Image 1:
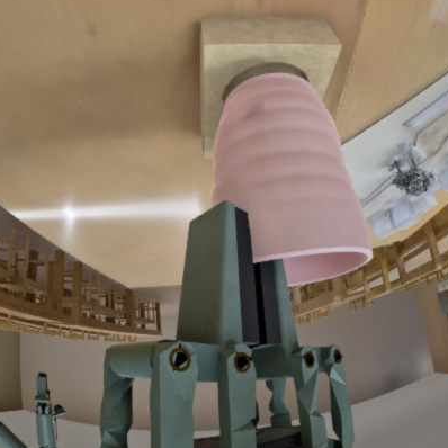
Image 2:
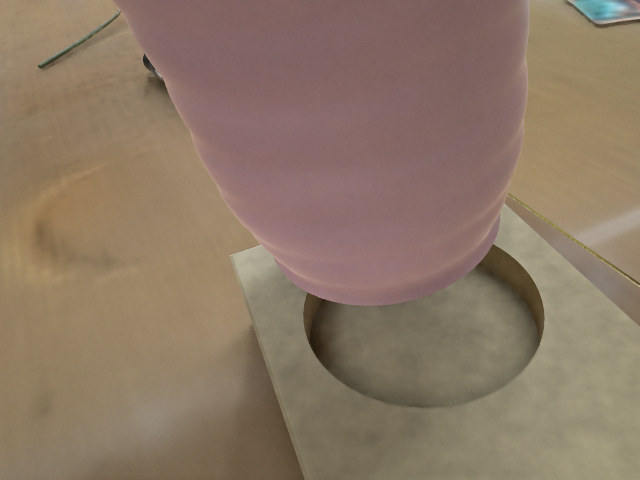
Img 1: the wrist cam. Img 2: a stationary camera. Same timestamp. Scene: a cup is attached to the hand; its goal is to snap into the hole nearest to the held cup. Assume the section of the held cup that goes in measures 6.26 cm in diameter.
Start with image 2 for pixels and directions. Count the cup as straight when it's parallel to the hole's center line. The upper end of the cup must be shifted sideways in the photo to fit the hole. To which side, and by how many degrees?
Right, 4°
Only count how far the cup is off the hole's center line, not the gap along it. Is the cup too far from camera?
Yes
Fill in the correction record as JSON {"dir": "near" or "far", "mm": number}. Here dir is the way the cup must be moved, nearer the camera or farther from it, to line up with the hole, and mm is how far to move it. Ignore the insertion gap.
{"dir": "near", "mm": 10.5}
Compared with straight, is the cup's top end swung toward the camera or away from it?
The top end is swung toward the camera.
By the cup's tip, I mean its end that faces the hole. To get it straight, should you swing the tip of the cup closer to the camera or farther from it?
closer
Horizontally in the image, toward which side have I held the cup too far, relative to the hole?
The left.
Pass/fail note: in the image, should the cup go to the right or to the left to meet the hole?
To the right
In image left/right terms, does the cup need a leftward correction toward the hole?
No
